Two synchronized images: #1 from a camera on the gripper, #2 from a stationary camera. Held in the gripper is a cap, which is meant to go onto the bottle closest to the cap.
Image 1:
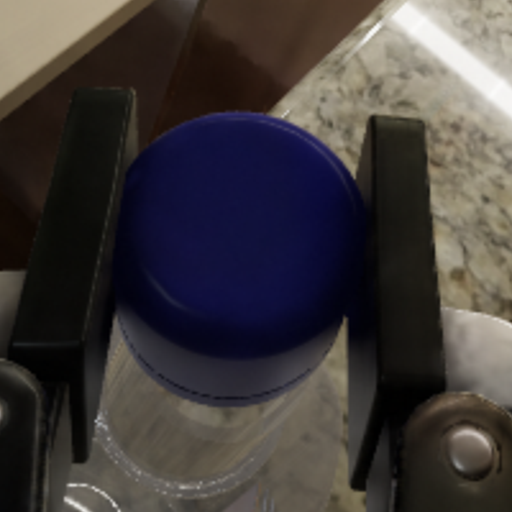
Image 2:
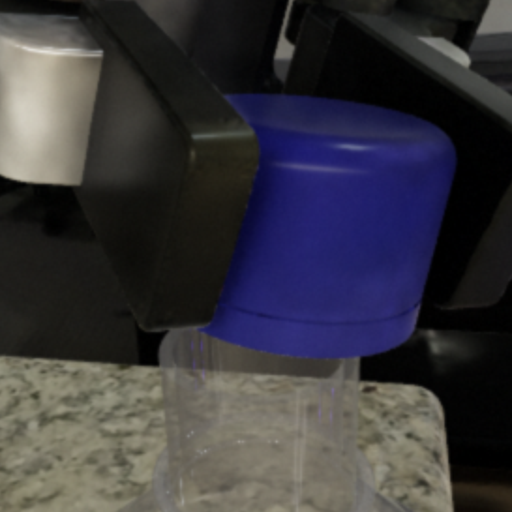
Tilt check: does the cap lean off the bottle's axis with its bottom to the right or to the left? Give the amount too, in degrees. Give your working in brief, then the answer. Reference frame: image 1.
Bottom at (231,289)
20 mm back along its center line: (240,223)
If it were straight, that would be at (271,226)
The difference has a component of 30.2 px to the left
At about 8.49 px/mm, that's 30.2 / 8.49 = 3.6 mm
Its rear end leans asin(3.6 / 20) = 10° that way, so its bottom points to the right
So: right, 10°
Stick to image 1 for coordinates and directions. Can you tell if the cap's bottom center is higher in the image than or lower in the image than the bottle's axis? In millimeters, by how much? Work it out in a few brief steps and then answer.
Bottom at (231,289), bottle at (224,342)
Gap along the axis ≈ 8.2 mm
Pushed straight on, it lands at (217,310)
Its miss has a component of 30.5 px toward the top of the picture
Scale that way ≈ 7.35 px/mm
Offset = 30.5 / 7.35 = 4.1 mm
So: higher, 4.1 mm
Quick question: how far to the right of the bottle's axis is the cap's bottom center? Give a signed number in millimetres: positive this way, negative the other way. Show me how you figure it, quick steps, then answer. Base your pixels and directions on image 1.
Bottom at (231,289), bottle at (224,342)
Gap along the axis ≈ 8.2 mm
Pushed straight on, it lands at (217,310)
Its miss has a component of 9.0 px to the left
Scale that way ≈ 7.25 px/mm
Offset = 9.0 / 7.25 = 1.2 mm
So: -1.2
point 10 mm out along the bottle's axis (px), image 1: (242,316)
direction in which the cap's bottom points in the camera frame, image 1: [-0.12, 0.61, 0.78]
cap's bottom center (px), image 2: (283,301)
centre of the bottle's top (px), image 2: (257,348)
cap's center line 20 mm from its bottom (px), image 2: (311,133)
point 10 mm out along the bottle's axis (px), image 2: (255,277)
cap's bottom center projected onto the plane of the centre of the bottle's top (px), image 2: (283,360)
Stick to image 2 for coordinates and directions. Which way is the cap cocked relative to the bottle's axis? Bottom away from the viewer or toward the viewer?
toward
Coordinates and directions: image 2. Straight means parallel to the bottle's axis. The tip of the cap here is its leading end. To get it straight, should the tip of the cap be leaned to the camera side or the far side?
Lean it 5° to the far side.
